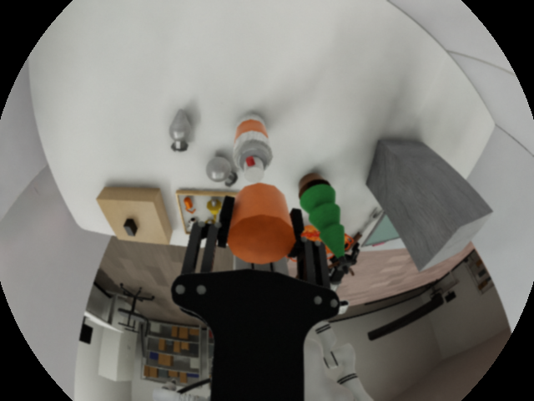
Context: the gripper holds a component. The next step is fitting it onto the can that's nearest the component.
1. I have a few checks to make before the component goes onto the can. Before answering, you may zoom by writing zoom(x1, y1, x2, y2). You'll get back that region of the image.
zoom(180, 150, 310, 280)
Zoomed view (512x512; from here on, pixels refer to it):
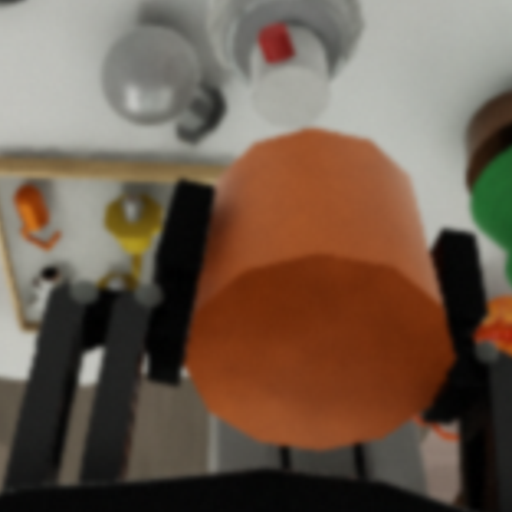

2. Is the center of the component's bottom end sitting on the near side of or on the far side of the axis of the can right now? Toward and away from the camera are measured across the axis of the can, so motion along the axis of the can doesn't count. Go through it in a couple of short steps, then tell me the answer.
Leading end at (313, 224), can at (291, 98)
Gap along the axis ≈ 38.5 mm
Pushed straight on, it lands at (302, 112)
Its miss has a component of 14.6 px to the far side
Scale that way ≈ 3.46 px/mm
Offset = 14.6 / 3.46 = 4.2 mm
Final answer: far side

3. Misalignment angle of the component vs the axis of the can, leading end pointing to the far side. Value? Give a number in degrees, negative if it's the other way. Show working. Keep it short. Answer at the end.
Leading end at (313, 224)
30 mm back along its center line: (318, 323)
If it were straight, that would be at (326, 345)
The difference has a component of 19.8 px to the near side
At about 3.57 px/mm, that's 19.8 / 3.57 = 5.5 mm
Its tail end leans asin(5.5 / 30) = 11° that way, so its leading end points to the far side
Final answer: 11
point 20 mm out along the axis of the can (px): (296, 151)
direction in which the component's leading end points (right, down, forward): [-0.05, -0.52, 0.85]
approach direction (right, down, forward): [-0.10, -0.67, 0.74]
